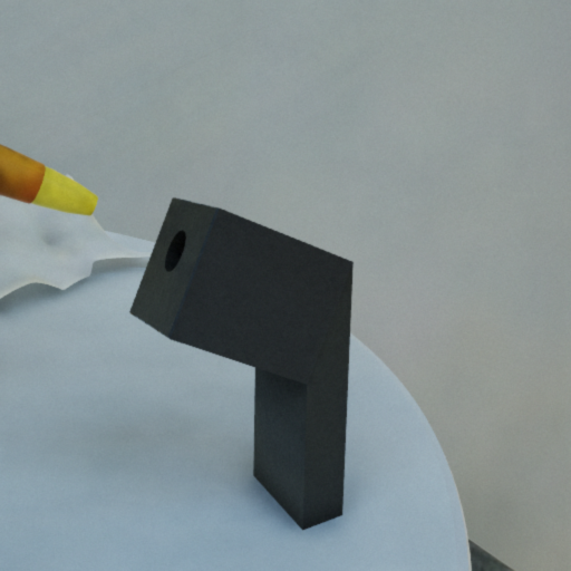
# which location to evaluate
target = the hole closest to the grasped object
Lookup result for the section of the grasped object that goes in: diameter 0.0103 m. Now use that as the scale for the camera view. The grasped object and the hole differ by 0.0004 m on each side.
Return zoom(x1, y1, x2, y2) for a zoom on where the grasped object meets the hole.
zoom(0, 80, 340, 420)
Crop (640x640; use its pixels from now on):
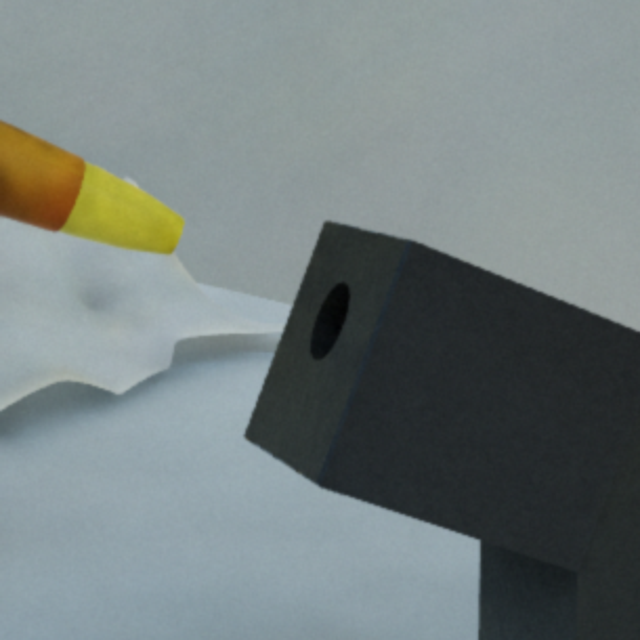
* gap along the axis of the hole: 23.1 mm
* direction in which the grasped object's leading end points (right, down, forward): [0.84, 0.32, 0.43]
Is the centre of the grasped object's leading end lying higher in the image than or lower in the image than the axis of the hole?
higher
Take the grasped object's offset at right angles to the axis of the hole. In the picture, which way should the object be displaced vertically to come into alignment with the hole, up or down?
Down
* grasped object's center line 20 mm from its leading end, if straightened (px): (29, 180)
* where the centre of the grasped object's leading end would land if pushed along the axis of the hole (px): (339, 298)
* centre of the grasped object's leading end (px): (179, 237)
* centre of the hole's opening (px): (329, 321)
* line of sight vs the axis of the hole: 71°
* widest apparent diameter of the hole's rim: 83 px
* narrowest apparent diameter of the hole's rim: 28 px
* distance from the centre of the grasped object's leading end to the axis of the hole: 3.3 mm
